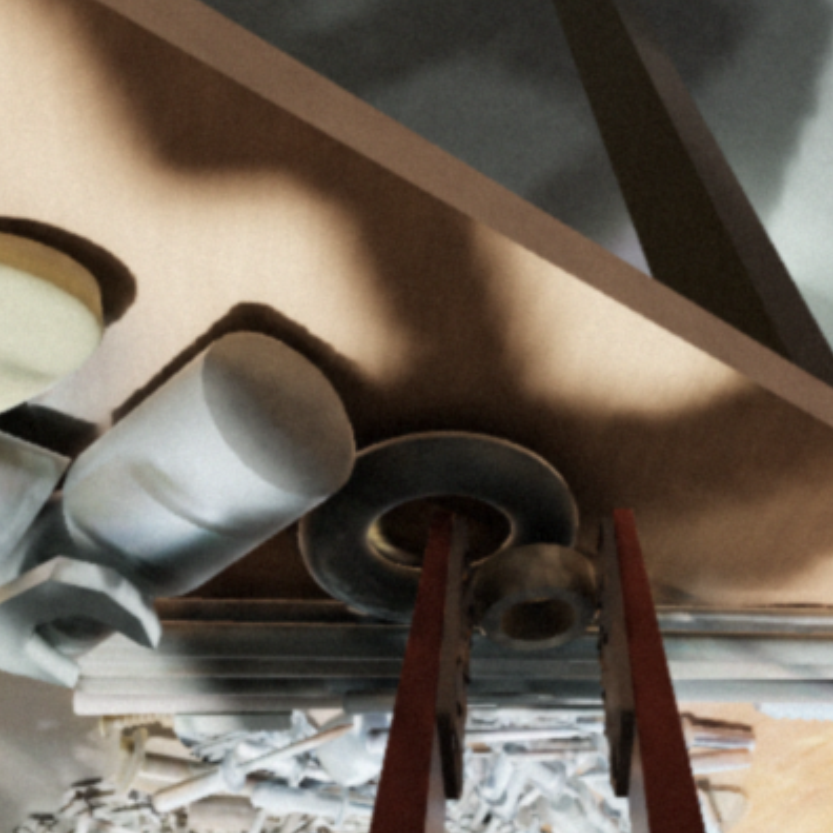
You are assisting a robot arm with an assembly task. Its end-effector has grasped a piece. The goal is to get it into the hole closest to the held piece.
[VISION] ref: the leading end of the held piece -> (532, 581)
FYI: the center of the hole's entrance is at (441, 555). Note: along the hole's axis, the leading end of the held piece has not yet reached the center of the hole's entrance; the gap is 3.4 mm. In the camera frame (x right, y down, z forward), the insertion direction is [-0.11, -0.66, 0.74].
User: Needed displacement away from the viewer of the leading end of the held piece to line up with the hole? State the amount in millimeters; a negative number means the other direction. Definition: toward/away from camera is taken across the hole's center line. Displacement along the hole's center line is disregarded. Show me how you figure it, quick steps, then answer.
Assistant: Leading end at (532, 581), hole at (441, 555)
Gap along the axis ≈ 3.4 mm
Pushed straight in, it lands at (530, 566)
Its miss has a component of 20.3 px away from the viewer
Scale that way ≈ 3.26 px/mm
Offset = 20.3 / 3.26 = 6.2 mm
Answer: -6.2
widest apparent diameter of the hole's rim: 181 px
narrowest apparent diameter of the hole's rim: 111 px
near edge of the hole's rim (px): (433, 496)
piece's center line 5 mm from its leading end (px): (535, 604)
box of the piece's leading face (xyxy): [471, 543, 593, 615]
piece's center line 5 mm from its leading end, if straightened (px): (535, 604)
